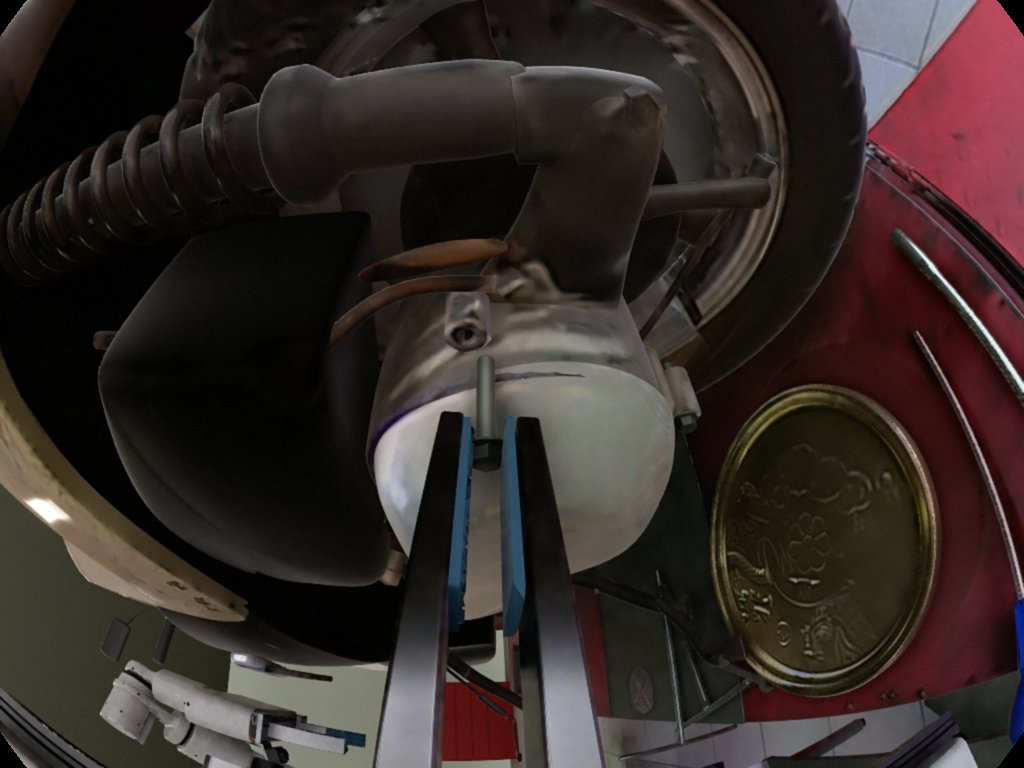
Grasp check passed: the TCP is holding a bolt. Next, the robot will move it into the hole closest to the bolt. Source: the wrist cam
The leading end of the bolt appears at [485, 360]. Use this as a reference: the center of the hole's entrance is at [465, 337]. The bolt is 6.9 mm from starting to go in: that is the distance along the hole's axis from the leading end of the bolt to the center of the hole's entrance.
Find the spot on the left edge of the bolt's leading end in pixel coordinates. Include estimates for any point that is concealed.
[476, 360]
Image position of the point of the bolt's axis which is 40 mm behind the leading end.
[486, 465]
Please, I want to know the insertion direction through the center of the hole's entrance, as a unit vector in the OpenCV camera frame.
[-0.05, -0.77, 0.64]
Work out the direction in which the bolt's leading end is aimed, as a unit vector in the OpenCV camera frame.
[-0.04, -0.77, 0.64]
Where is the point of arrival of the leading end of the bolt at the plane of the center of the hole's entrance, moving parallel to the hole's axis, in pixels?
[485, 345]
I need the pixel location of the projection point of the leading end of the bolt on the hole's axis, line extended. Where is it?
[465, 351]
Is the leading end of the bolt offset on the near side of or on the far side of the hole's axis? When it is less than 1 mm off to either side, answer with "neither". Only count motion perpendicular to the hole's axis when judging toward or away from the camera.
far side
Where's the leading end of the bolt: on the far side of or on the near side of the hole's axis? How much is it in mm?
far side, 4.0 mm
